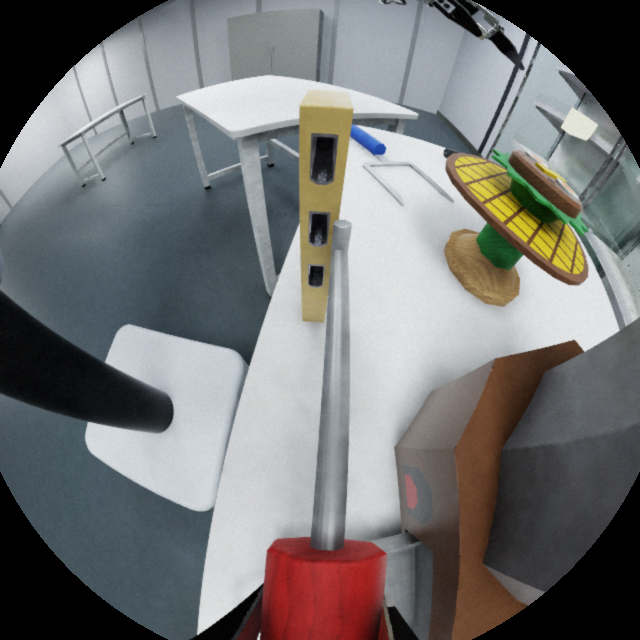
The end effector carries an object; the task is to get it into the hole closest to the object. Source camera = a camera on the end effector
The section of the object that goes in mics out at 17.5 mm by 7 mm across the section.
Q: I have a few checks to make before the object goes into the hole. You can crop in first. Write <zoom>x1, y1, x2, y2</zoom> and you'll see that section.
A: <zoom>200, 140, 440, 380</zoom>
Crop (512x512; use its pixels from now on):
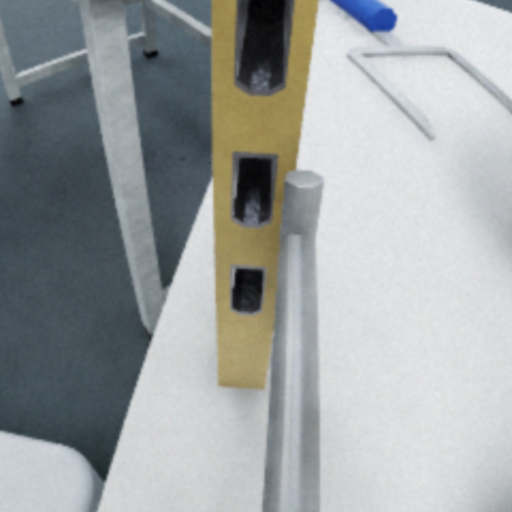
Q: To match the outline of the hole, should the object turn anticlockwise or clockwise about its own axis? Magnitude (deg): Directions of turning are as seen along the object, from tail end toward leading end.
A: 1° clockwise
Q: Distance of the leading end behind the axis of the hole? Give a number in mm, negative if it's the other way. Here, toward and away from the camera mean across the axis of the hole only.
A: -0.6
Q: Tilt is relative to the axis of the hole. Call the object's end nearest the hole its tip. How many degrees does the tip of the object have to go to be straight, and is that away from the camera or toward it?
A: 12°, toward the camera
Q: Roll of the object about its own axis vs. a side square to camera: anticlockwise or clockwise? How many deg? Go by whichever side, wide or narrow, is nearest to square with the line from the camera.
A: 5° clockwise
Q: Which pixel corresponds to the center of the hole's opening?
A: [253, 192]
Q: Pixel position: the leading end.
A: [299, 207]
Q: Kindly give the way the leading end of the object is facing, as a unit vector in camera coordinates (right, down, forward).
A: [0.07, -0.77, 0.64]
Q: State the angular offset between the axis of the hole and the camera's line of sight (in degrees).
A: 42
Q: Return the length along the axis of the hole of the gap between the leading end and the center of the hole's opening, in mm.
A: 4.7
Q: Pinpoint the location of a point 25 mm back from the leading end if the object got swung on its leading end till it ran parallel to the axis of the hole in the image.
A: [300, 309]
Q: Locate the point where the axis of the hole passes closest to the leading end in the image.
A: [251, 208]
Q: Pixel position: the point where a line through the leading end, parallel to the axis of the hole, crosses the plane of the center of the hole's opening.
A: [299, 192]
